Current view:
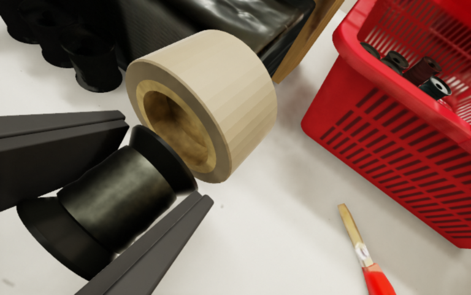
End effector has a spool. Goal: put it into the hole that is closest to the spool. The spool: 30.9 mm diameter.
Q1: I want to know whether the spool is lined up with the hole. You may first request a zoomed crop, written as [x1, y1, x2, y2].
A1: [40, 20, 280, 260]
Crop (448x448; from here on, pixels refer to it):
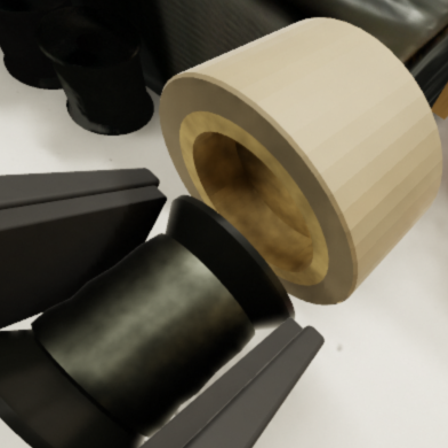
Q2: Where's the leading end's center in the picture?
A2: [235, 263]
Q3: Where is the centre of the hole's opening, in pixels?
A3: [250, 208]
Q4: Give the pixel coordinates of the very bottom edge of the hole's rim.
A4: [302, 271]
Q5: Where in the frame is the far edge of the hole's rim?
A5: [230, 227]
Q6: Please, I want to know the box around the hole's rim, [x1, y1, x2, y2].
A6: [192, 131, 313, 272]
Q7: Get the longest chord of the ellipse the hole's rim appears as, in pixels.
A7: 172 px
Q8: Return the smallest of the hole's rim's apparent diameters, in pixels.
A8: 68 px
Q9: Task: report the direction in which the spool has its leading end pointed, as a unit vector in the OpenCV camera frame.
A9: [0.61, -0.61, 0.50]
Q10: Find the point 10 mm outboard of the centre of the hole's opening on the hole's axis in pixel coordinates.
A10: [208, 239]
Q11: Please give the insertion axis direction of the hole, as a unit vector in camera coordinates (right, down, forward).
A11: [0.59, -0.60, 0.54]
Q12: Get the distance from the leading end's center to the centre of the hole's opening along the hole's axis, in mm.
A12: 8.6 mm
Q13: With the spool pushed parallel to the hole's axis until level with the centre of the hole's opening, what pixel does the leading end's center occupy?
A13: [268, 236]
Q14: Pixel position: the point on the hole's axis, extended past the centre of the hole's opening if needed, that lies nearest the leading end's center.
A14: [215, 235]
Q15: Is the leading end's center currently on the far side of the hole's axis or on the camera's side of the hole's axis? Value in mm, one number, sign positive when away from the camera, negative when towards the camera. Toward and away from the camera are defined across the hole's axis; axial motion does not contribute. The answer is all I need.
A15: 2.3
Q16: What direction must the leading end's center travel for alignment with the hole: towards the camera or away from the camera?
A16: towards
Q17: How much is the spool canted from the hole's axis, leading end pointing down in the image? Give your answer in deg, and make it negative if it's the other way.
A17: 0
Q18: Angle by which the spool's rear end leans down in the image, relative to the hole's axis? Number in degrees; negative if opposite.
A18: 0
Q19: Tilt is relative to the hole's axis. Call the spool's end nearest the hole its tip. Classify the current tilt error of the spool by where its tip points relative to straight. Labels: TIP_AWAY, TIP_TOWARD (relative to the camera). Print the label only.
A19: TIP_TOWARD
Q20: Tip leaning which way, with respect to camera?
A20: Toward the camera.
